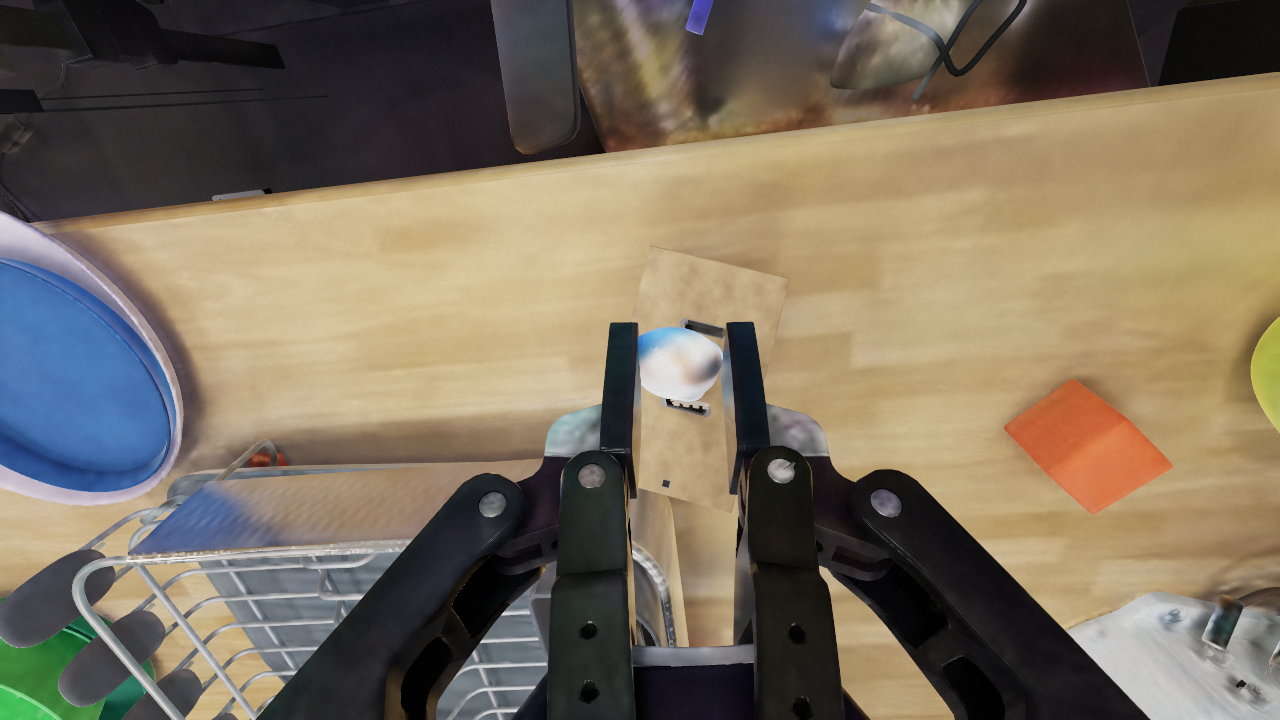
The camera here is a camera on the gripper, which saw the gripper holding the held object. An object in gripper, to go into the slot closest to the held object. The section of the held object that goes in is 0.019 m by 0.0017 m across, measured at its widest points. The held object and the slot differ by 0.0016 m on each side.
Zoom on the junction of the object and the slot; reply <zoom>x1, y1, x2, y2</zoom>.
<zoom>650, 350, 750, 450</zoom>
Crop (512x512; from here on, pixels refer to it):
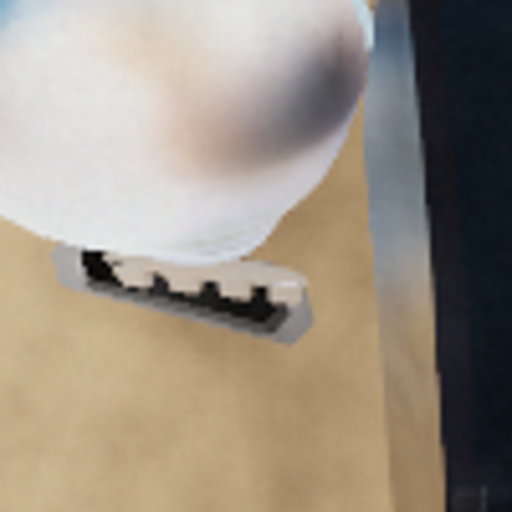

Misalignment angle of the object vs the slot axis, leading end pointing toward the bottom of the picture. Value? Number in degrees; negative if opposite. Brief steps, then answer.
Leading end at (211, 287)
50 mm back along its center line: (192, 227)
If it were straight, that would be at (225, 315)
The difference has a component of 87.7 px toward the top of the picture
At about 12.64 px/mm, that's 87.7 / 12.64 = 6.9 mm
Its tail end leans asin(6.9 / 50) = 8° that way, so its leading end points toward the bottom of the picture
Answer: +8

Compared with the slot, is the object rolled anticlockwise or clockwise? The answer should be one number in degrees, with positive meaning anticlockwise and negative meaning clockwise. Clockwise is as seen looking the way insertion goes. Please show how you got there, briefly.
Across its leading end, its midline runs from (121, 277) to (301, 298)
Matched to the slot, that would run from (124, 265) to (298, 310)
So it's rolled about 8° anticlockwise
Answer: +8

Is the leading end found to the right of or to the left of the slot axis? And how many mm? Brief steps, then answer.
Leading end at (211, 287), slot at (182, 287)
Gap along the axis ≈ 8.7 mm
Pushed straight in, it lands at (209, 283)
Its miss has a component of 26.7 px to the right
Scale that way ≈ 10.01 px/mm
Offset = 26.7 / 10.01 = 2.7 mm
Answer: Right, 2.7 mm

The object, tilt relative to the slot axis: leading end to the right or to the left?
Right
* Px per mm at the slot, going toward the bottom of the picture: 10.0
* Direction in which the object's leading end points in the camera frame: [0.12, 0.18, 0.98]
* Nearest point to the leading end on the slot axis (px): (183, 290)
